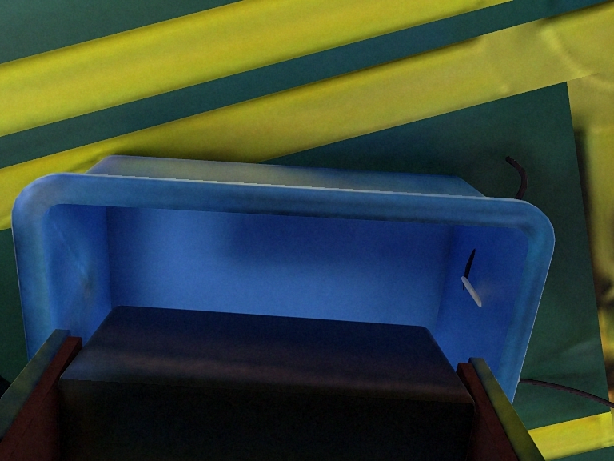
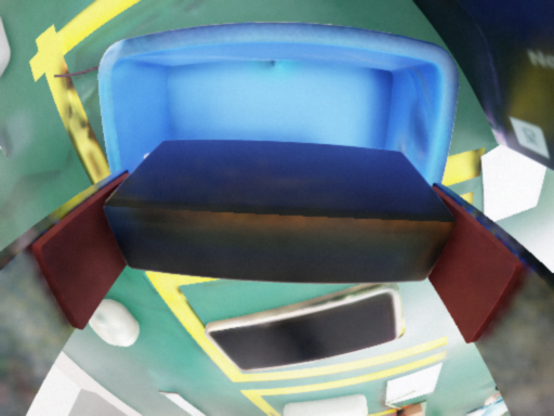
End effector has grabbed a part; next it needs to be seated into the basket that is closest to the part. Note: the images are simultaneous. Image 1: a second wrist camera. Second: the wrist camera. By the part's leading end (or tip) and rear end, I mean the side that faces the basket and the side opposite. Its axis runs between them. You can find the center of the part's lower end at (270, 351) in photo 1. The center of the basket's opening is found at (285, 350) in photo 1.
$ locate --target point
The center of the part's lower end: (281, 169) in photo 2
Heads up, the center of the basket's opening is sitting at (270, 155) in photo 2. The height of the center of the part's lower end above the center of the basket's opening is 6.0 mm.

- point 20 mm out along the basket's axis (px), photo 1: (287, 394)
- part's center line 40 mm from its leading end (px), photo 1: (268, 434)
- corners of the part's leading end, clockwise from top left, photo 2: (162, 138), (402, 150), (387, 202), (171, 192)
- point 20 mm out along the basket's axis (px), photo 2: (265, 172)
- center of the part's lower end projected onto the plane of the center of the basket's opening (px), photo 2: (282, 164)
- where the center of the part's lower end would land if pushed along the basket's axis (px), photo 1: (270, 339)
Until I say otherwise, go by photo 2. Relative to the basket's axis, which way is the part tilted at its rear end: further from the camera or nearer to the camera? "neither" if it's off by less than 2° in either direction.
further
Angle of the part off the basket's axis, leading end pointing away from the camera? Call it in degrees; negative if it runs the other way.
-8.4
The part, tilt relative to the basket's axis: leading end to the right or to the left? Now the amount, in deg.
left, 2.8°
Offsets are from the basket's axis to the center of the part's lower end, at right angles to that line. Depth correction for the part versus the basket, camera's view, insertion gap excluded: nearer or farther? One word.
nearer
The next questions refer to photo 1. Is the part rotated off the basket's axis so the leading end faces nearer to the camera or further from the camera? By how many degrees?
further, 8.8°
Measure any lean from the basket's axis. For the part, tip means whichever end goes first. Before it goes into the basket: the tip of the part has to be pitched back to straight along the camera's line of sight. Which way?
Toward the lens
